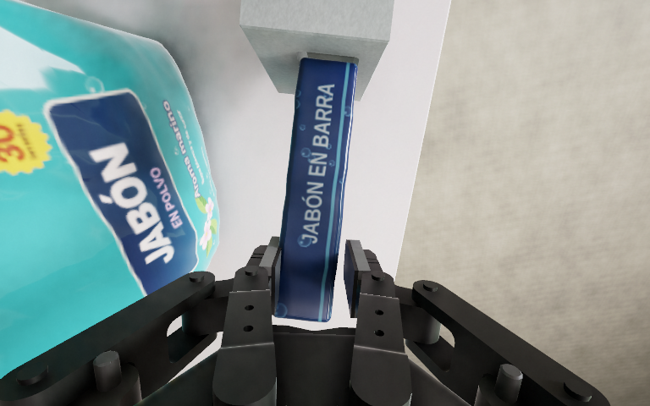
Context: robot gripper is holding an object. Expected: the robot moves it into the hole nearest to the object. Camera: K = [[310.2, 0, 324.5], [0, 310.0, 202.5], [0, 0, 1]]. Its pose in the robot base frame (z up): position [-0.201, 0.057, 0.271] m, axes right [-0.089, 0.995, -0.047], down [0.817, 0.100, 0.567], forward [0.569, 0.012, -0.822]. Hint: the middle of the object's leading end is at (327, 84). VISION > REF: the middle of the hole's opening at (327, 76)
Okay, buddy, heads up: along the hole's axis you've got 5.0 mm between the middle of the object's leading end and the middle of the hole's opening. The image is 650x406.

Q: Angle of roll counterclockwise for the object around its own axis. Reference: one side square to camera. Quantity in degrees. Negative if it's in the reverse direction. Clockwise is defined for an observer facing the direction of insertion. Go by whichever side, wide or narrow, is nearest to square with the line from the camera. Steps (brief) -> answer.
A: Across its leading end, its midline runs from (303, 81) to (350, 87)
Square to the camera, that would run from (303, 81) to (350, 87)
So it's rolled about 0°
Answer: 0

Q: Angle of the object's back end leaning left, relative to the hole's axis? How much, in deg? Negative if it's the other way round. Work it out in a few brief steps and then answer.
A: Leading end at (327, 84)
50 mm back along its center line: (317, 172)
If it were straight, that would be at (318, 172)
The difference has a component of 1.0 px left
At about 1.75 px/mm, that's 1.0 / 1.75 = 0.6 mm
Its back end leans asin(0.6 / 50) = 1° that way, so its leading end points right
Answer: 1

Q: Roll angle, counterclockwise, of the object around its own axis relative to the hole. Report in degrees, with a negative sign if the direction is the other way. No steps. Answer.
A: -1

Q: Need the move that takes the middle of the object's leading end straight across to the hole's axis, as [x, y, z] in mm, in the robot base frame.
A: [1.4, -0.3, -2.5]

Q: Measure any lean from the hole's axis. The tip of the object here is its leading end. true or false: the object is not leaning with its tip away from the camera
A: false

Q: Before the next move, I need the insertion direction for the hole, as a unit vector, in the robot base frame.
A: [-0.87, 0.00, -0.49]

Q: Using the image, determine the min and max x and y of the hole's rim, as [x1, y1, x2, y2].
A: [295, 50, 360, 94]

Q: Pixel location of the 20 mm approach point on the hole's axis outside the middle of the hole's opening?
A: (324, 112)

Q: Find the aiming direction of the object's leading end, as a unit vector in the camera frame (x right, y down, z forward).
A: [0.11, -0.99, 0.01]

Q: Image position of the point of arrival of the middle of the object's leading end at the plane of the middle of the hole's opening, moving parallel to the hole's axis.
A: (328, 75)

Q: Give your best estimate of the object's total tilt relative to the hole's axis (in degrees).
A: 6°
